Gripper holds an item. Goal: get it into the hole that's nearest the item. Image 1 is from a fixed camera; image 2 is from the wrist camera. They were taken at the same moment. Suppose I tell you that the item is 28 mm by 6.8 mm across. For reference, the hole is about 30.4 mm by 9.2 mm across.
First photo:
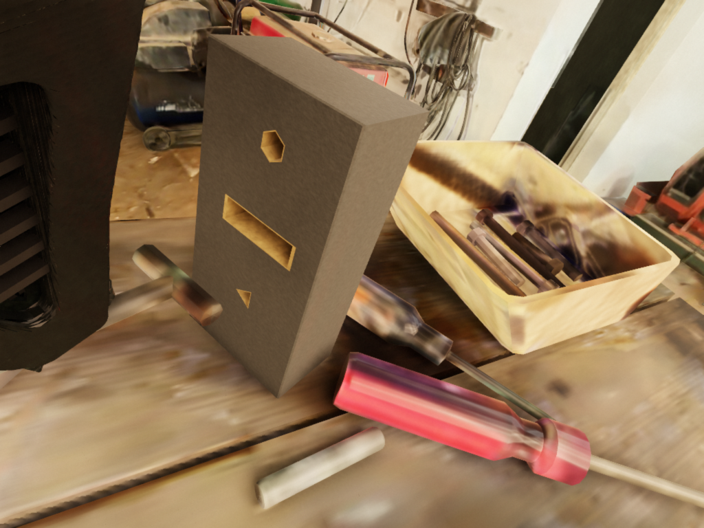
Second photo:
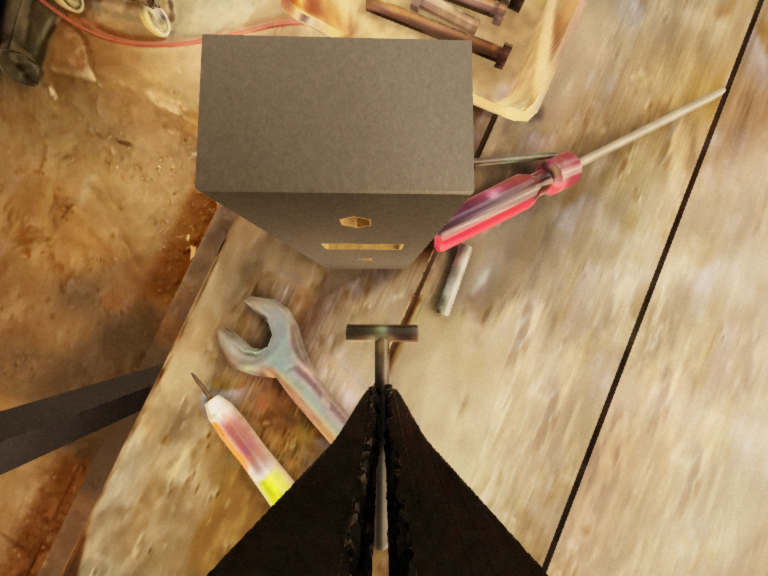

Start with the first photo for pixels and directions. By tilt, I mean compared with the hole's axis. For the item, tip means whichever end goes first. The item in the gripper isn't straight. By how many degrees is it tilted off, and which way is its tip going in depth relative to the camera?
2°, tip away from the camera
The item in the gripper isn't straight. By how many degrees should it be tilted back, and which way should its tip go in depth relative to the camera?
2°, tip toward the camera
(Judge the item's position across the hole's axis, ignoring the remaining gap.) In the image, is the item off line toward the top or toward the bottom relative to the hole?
Toward the bottom
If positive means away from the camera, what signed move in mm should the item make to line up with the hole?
+7.0 mm
